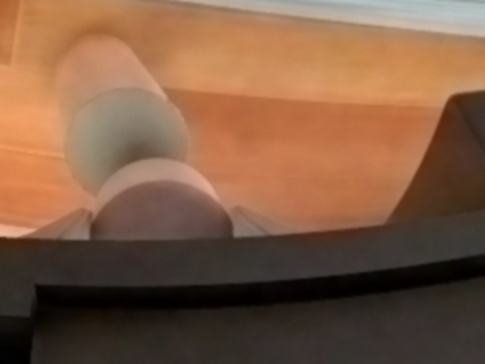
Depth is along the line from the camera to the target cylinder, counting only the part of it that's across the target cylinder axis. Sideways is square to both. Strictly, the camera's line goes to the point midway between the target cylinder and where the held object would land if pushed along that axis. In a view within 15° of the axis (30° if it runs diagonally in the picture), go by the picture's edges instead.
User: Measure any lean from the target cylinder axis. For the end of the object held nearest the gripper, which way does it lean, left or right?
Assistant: left

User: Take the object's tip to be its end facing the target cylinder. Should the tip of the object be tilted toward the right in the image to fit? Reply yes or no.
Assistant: no

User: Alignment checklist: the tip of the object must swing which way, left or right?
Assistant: left

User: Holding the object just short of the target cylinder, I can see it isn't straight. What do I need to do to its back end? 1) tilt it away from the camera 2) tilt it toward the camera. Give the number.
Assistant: 1

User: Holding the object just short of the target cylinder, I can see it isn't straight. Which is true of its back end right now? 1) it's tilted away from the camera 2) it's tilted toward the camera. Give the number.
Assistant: 2

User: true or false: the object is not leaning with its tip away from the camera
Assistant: false

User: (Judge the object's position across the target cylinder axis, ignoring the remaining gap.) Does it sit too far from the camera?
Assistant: Yes.

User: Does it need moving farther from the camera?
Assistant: No.

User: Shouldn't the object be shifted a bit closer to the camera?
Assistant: Yes
